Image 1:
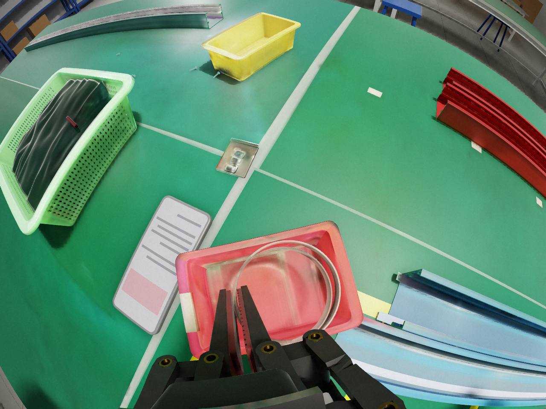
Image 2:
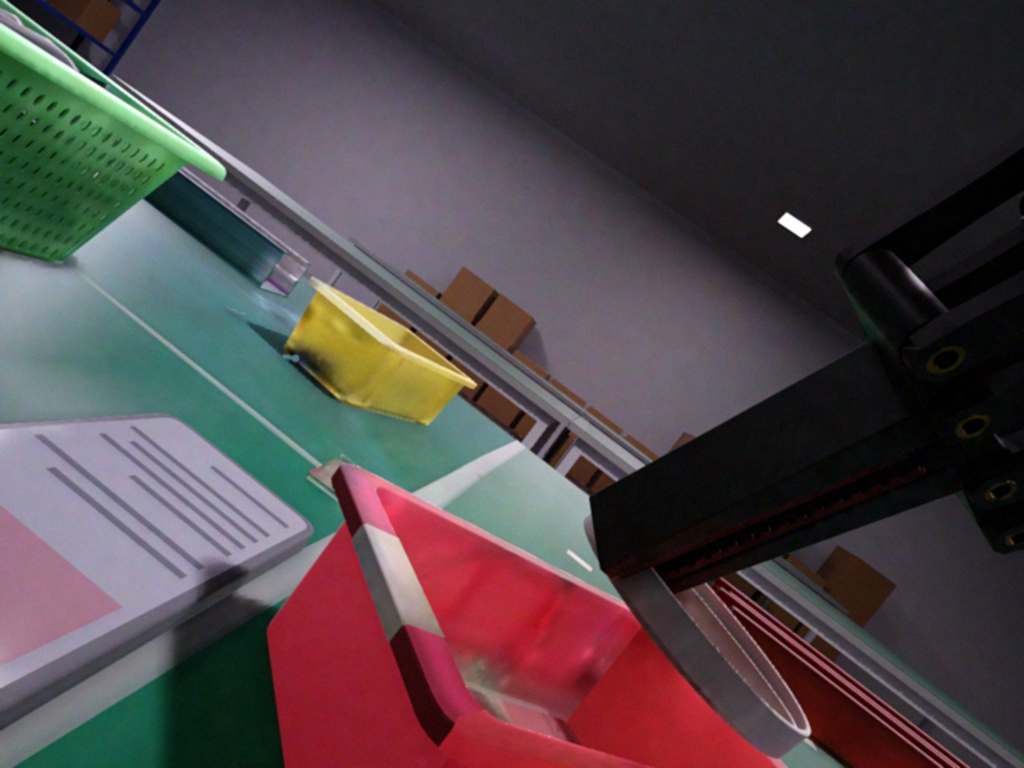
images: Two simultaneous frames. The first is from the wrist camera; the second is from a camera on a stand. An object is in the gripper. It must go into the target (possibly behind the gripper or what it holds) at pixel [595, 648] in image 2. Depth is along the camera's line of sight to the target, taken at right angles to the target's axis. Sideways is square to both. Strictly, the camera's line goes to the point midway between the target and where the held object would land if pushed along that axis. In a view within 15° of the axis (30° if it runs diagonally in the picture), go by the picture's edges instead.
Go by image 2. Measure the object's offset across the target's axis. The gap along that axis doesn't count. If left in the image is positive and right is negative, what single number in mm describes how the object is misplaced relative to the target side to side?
-12.1 mm
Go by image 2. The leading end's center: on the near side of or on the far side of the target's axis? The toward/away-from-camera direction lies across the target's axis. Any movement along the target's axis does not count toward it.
Far side
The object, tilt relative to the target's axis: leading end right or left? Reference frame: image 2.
Left
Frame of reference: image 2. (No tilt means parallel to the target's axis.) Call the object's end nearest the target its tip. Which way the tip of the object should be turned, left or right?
It should be turned to the right.
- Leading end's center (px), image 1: (283, 294)
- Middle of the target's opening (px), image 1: (265, 293)
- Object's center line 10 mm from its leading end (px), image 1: (285, 296)
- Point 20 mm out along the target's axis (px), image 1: (263, 293)
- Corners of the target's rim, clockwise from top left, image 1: (184, 259), (327, 227), (353, 320), (201, 352)
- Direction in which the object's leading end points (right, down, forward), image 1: [-0.12, 0.26, 0.96]
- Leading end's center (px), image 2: (669, 629)
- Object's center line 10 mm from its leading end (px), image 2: (696, 606)
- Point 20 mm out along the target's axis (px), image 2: (639, 591)
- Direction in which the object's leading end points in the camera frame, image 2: [-0.74, 0.67, 0.10]
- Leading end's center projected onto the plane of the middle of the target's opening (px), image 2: (635, 673)
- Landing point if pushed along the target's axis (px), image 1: (283, 294)
